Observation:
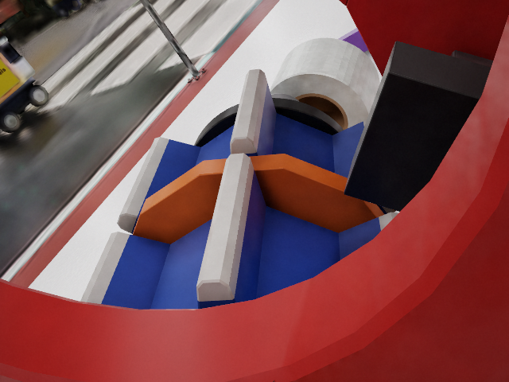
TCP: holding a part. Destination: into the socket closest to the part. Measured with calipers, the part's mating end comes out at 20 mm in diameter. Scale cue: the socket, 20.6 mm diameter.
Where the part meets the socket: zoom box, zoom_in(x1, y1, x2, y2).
zoom_in(150, 60, 400, 310)
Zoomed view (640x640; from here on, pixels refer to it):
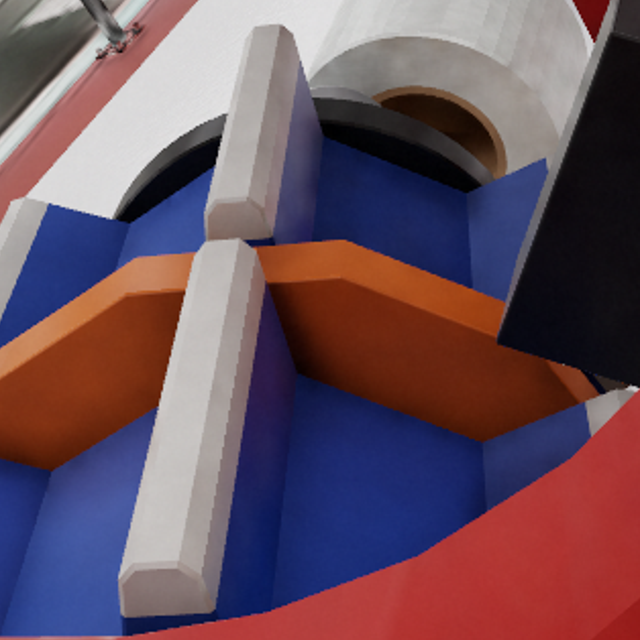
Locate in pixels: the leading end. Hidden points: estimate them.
[331, 142]
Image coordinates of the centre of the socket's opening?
[423, 157]
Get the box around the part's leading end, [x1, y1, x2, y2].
[265, 81, 398, 200]
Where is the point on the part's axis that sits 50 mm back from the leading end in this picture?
[312, 344]
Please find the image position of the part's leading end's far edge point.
[313, 198]
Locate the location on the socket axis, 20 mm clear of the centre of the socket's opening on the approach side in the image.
[392, 245]
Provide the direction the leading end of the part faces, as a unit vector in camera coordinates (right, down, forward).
[0.08, -0.55, 0.83]
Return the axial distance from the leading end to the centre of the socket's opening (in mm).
4 mm
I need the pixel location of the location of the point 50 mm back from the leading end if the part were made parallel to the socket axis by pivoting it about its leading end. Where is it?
[225, 389]
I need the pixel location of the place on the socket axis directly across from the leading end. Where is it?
[417, 173]
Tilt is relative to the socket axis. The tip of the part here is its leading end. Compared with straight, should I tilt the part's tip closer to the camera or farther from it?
Closer to the camera.
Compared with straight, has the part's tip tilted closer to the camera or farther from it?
Farther from the camera.
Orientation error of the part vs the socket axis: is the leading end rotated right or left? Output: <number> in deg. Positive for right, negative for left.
-8.4
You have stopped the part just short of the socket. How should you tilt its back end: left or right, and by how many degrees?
Left, 8.4°
